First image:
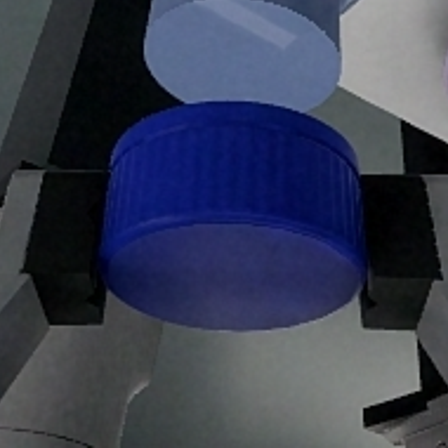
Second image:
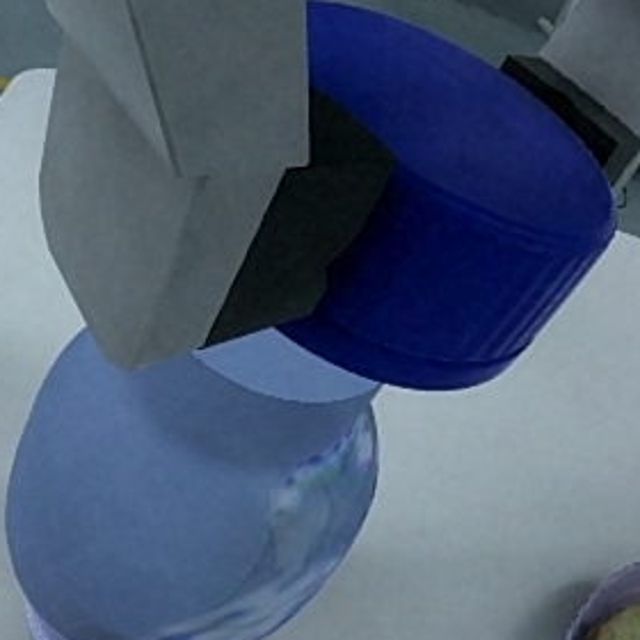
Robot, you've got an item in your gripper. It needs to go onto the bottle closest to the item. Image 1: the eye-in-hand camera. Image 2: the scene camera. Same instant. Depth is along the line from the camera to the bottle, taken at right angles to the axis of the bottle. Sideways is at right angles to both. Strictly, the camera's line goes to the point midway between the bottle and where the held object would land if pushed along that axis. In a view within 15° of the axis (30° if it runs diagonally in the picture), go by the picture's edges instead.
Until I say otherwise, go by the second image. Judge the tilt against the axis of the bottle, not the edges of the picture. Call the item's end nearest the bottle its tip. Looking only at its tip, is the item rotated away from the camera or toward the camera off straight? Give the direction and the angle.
Toward the camera, 3.0°
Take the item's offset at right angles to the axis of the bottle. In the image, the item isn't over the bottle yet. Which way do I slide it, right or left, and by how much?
Left, 5.8 mm
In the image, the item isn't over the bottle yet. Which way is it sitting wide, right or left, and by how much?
Right, 5.8 mm
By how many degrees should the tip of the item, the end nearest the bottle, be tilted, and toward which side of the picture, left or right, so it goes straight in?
1.8° to the right
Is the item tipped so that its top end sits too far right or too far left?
right
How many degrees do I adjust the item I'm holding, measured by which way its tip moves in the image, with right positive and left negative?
1.8°
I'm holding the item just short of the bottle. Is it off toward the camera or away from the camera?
It's off toward the camera.
